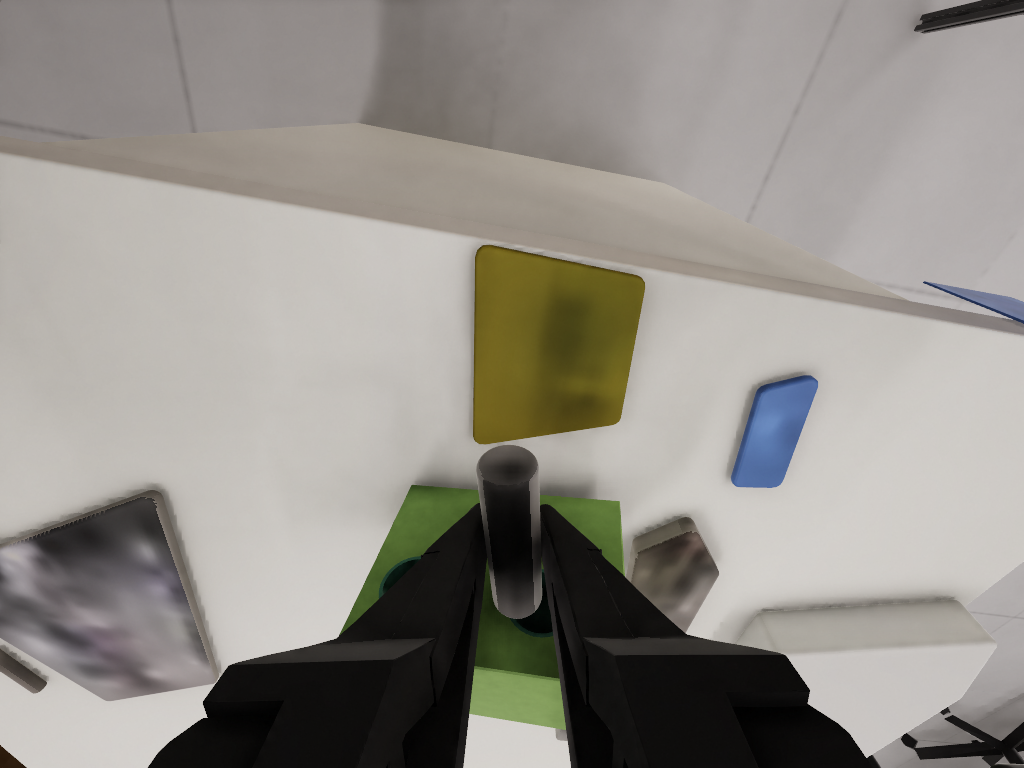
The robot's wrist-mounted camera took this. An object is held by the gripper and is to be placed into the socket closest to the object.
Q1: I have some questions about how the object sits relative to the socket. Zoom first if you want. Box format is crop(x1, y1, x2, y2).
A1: crop(370, 420, 650, 700)
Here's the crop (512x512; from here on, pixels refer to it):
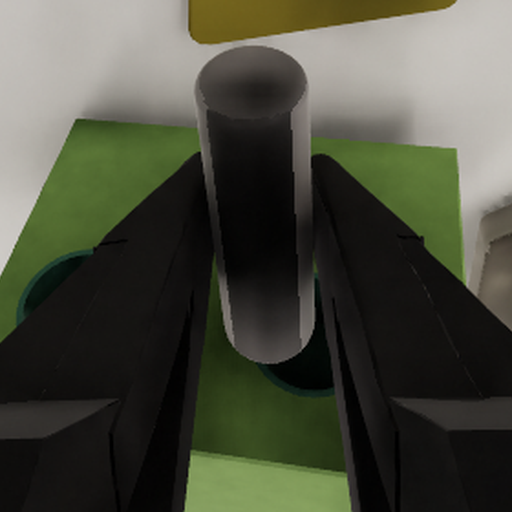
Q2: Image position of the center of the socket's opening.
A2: (313, 330)
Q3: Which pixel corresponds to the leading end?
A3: (270, 323)
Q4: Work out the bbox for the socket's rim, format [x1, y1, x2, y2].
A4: [255, 278, 372, 390]
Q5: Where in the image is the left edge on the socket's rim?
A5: (254, 334)
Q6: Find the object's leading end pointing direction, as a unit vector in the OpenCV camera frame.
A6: [0.05, 0.85, 0.53]
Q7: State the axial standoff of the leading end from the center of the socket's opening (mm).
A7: 5.6
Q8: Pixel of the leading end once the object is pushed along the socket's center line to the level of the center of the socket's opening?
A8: (271, 341)
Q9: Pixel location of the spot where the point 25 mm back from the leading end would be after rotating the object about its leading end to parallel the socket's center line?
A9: (262, 233)
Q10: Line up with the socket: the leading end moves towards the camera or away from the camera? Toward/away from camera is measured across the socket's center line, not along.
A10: away
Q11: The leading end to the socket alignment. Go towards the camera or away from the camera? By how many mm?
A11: 1.6 mm away
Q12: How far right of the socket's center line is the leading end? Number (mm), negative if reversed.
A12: -7.7
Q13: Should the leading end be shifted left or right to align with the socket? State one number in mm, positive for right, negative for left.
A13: +7.7
